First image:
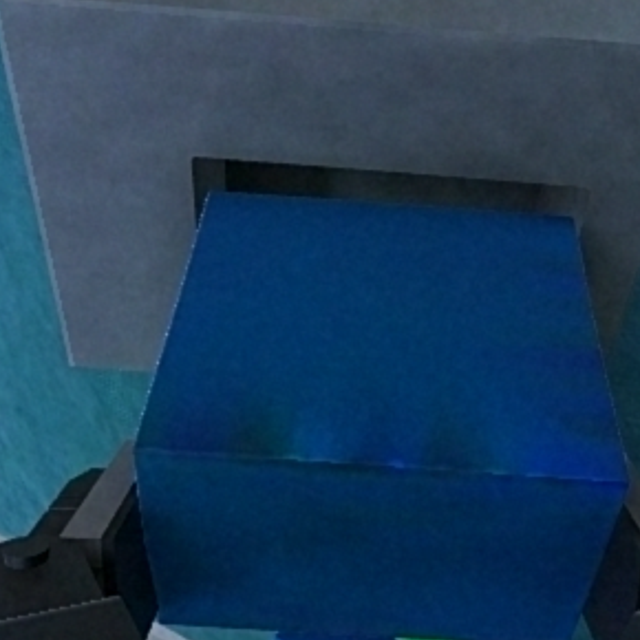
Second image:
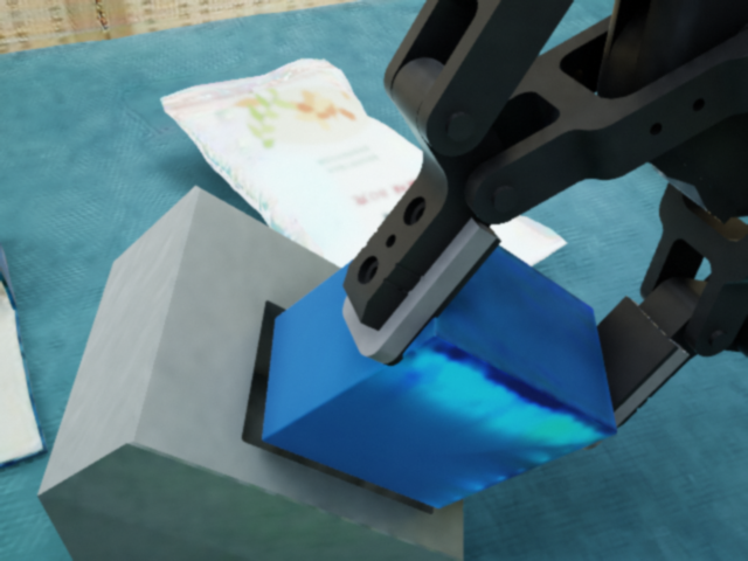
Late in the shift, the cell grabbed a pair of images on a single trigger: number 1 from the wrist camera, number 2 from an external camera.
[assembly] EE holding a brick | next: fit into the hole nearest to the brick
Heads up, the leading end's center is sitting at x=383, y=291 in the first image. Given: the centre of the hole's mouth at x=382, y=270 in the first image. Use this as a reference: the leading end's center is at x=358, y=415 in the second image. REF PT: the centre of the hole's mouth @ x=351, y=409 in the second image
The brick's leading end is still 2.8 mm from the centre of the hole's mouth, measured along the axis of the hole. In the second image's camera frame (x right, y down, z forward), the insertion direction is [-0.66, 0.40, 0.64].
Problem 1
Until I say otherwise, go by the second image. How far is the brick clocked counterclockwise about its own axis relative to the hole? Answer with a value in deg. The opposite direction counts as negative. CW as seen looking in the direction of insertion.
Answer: 0
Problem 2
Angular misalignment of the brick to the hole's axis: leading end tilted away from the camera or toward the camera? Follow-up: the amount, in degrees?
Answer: toward, 2°
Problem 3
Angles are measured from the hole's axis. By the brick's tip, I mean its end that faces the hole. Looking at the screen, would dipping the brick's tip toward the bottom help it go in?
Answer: No
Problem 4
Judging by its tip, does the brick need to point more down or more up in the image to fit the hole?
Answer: up
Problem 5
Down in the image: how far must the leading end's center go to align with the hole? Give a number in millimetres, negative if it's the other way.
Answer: -2.3
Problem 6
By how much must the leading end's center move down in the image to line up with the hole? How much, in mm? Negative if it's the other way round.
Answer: -2.3
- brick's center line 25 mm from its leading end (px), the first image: x=382, y=381
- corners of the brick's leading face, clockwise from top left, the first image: x=207, y=188, x=575, y=214, x=534, y=379, x=216, y=358
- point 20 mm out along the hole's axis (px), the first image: x=380, y=345
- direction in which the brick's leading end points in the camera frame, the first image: [0.03, -0.69, 0.72]
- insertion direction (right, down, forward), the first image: [0.04, -0.74, 0.67]
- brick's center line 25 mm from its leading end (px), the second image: x=419, y=382
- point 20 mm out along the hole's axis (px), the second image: x=398, y=387
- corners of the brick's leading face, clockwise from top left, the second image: x=274, y=317, x=435, y=395, x=439, y=510, x=260, y=441
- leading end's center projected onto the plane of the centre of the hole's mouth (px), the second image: x=352, y=418
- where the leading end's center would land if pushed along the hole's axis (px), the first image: x=384, y=281
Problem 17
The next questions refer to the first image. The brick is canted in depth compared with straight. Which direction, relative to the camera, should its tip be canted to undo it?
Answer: Toward the camera
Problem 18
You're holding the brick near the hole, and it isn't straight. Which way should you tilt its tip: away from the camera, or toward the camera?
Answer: toward
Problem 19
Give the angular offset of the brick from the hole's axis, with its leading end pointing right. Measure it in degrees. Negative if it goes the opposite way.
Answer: 0
